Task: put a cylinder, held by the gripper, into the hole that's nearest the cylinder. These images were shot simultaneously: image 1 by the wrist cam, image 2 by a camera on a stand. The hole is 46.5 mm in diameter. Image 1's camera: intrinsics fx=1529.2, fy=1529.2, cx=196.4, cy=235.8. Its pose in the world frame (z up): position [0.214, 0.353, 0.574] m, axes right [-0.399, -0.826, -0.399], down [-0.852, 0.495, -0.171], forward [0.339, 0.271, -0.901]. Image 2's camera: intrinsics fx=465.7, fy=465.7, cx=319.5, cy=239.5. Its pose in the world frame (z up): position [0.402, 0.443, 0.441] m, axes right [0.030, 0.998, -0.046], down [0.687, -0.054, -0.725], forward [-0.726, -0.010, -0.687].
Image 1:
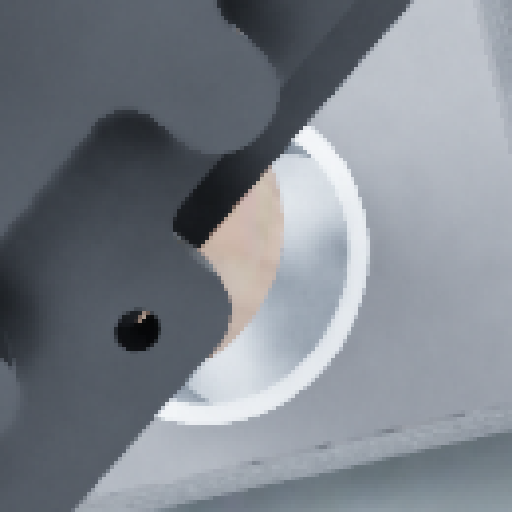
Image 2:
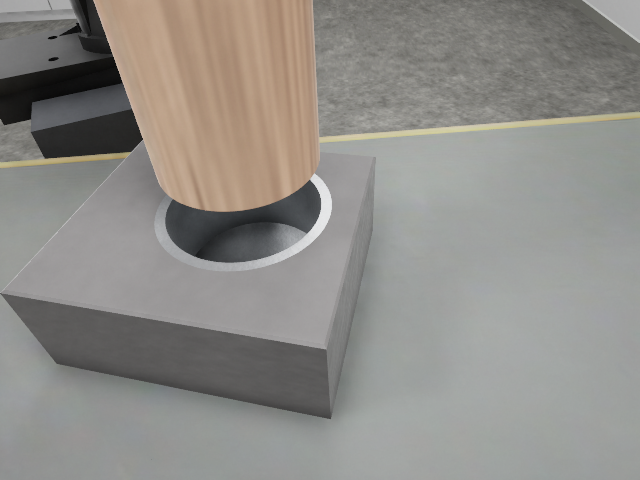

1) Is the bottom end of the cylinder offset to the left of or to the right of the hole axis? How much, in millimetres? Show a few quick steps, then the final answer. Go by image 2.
Leading end at (239, 159), hole at (243, 206)
Gap along the axis ≈ 17.9 mm
Pushed straight in, it lands at (249, 210)
Its miss has a component of 4.6 px to the right
Scale that way ≈ 3.38 px/mm
Offset = 4.6 / 3.38 = 1.4 mm
Final answer: 1.4 mm right

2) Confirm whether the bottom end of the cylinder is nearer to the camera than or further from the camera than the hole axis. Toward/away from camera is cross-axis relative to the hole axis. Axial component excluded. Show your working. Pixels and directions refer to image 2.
Image 2: leading end at (239, 159), hole at (243, 206)
Image 1: leading end at (147, 235), hole at (209, 259)
Let g be the gap along the axis, d the offset away from image 2's camera, and s the offset to the right in image 2
s ≈ 1.4 mm
In image 2 it looks 12.7 mm out along the axis: 0.79 g + 0.62 d = 12.7
In image 1 it looks 9.9 mm out along the axis: 0.42 g - 0.8 d + 0.43 s = 9.9
Solving: g = 17.8 mm, d = -2.3 mm
Final answer: nearer
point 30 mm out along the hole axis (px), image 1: (126, 225)
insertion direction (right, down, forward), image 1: [0.40, 0.17, 0.90]
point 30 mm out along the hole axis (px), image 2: (225, 116)
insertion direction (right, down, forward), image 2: [0.05, 0.72, 0.69]
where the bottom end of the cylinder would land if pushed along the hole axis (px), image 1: (195, 254)
